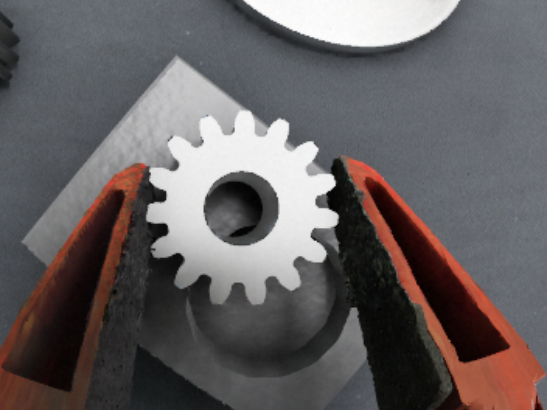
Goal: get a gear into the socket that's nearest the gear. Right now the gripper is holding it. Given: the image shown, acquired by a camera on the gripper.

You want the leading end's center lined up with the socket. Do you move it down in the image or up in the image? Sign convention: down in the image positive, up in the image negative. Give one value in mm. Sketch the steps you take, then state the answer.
Leading end at (234, 209), socket at (271, 303)
Gap along the axis ≈ 1.8 mm
Pushed straight in, it lands at (233, 208)
Its miss has a component of 96.4 px up in the image
Scale that way ≈ 3.58 px/mm
Offset = 96.4 / 3.58 = 26.9 mm
=> 26.9

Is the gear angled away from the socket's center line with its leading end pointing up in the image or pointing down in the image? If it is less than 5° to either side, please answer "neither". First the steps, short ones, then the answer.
Leading end at (234, 209)
20 mm back along its center line: (239, 208)
If it were straight, that would be at (240, 211)
The difference has a component of 3.1 px up in the image
At about 4.51 px/mm, that's 3.1 / 4.51 = 0.7 mm
Its rear end leans asin(0.7 / 20) = 2° that way, so its leading end points down in the image
=> neither
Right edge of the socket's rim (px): (351, 297)
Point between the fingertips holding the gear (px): (238, 187)
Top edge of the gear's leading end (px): (233, 130)
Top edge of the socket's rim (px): (271, 221)
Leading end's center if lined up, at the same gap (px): (272, 305)
